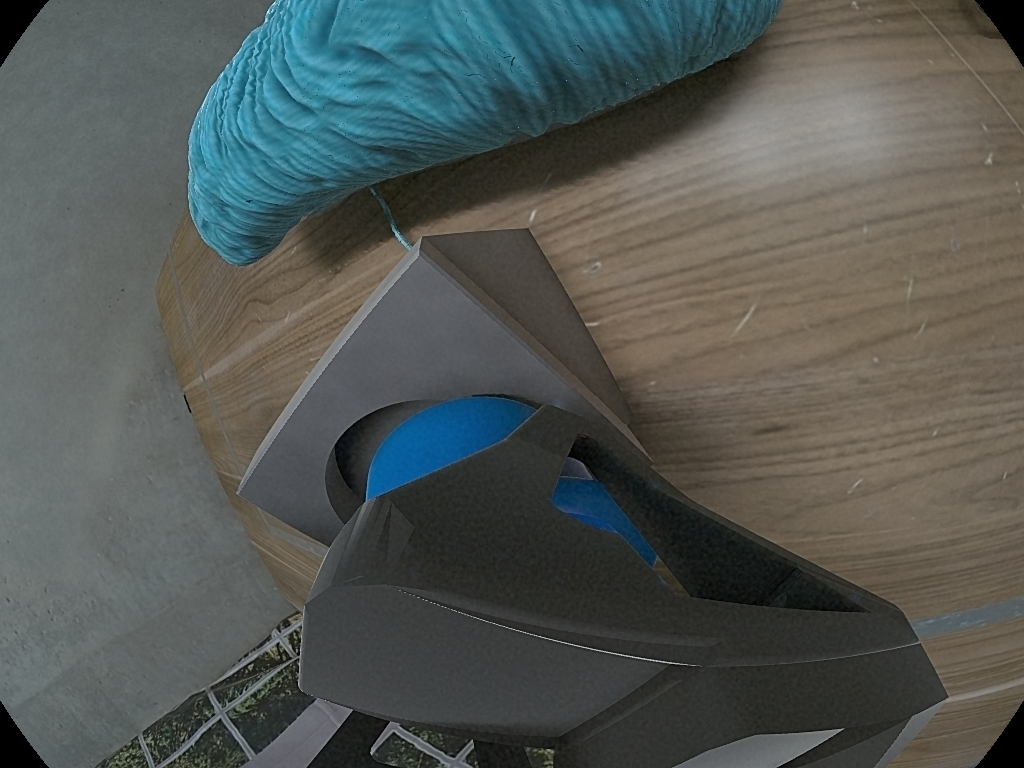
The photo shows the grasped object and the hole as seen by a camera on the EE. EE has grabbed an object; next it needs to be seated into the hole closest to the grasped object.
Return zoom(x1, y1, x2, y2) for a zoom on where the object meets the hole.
zoom(220, 230, 720, 730)
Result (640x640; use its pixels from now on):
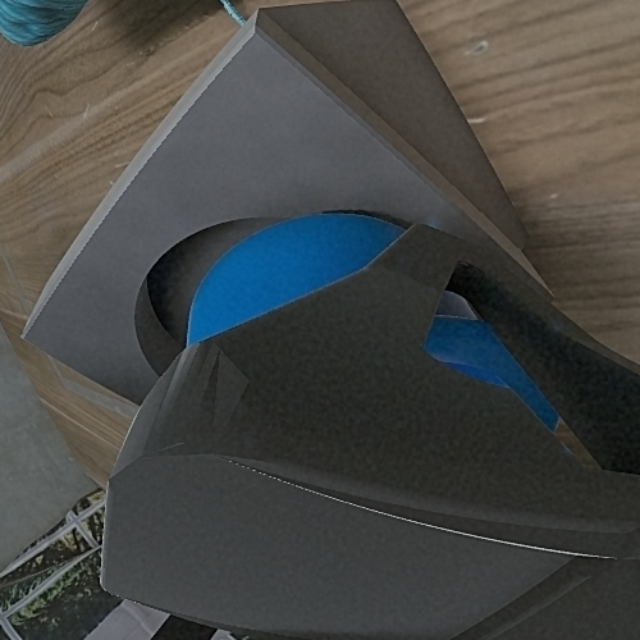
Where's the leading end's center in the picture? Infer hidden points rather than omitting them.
(321, 321)
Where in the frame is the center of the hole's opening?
(269, 335)
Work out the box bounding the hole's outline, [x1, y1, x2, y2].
[134, 217, 401, 419]
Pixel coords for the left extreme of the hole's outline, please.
(138, 342)
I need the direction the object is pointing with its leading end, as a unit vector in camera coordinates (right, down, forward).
[-0.24, -0.49, 0.84]
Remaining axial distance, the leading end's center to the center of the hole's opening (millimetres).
3.4 mm
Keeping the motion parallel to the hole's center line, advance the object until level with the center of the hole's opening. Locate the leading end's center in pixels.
(320, 312)
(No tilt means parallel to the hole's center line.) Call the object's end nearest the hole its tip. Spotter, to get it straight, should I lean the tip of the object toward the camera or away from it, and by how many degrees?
Away from the camera, 2°
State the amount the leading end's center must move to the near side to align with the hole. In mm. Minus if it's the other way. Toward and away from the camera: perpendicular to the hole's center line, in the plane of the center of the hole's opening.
-6.1
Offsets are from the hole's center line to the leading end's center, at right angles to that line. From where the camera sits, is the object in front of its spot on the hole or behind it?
in front
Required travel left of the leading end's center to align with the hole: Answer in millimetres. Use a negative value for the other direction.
13.6
